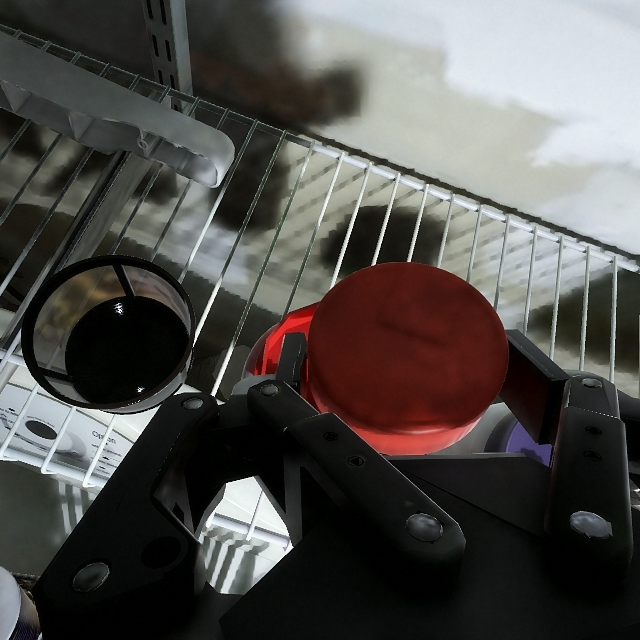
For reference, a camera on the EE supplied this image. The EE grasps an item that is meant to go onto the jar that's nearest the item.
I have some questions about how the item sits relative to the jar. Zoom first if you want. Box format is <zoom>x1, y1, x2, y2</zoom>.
<zoom>240, 250, 570, 580</zoom>
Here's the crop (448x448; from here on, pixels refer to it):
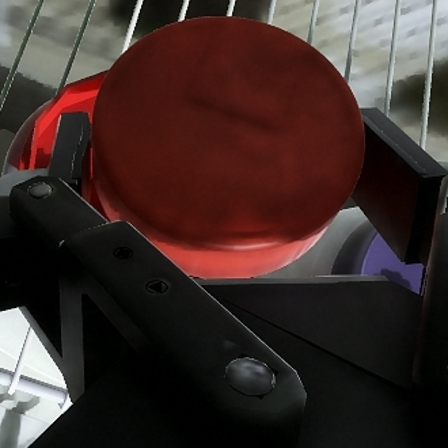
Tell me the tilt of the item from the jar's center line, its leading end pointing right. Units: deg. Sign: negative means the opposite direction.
+12
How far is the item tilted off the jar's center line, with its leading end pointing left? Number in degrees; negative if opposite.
-12
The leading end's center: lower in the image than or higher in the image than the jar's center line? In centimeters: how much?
Lower, 0.68 cm
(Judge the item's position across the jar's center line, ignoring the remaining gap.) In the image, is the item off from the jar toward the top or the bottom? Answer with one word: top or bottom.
bottom
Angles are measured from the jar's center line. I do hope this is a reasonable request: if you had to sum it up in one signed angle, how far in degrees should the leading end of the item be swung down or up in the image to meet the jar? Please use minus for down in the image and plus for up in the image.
+11°
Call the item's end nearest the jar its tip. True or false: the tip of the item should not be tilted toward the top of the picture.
False
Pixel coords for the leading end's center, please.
(214, 159)
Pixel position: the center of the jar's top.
(126, 157)
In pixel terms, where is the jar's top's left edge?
(29, 152)
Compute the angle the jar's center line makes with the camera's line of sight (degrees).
19°
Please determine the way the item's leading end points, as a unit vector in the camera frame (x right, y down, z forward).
[0.03, 0.52, 0.85]
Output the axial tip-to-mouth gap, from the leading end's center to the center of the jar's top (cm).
2.70 cm
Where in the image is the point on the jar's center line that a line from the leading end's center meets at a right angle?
(147, 131)
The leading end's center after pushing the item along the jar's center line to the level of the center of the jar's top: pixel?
(184, 182)
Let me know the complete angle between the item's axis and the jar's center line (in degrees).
16°
